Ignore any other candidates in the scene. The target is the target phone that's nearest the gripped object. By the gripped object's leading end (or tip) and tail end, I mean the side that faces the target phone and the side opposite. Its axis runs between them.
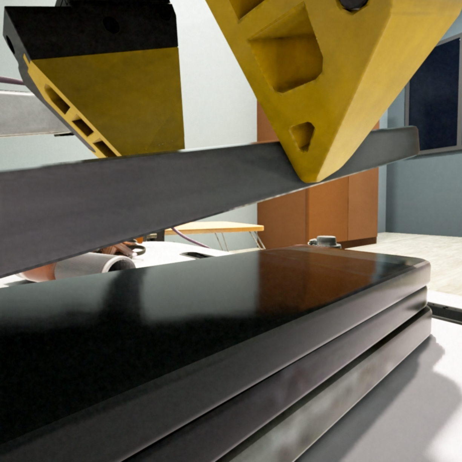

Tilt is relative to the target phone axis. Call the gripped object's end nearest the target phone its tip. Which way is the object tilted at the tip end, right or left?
Right

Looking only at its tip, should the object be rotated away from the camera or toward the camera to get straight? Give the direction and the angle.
Toward the camera, 7°

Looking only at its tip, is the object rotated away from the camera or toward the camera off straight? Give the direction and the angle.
Away from the camera, 7°

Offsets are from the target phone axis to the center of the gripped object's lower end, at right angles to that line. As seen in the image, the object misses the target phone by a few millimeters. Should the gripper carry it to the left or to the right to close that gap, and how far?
To the right, 6 mm

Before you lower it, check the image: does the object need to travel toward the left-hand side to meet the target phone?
No
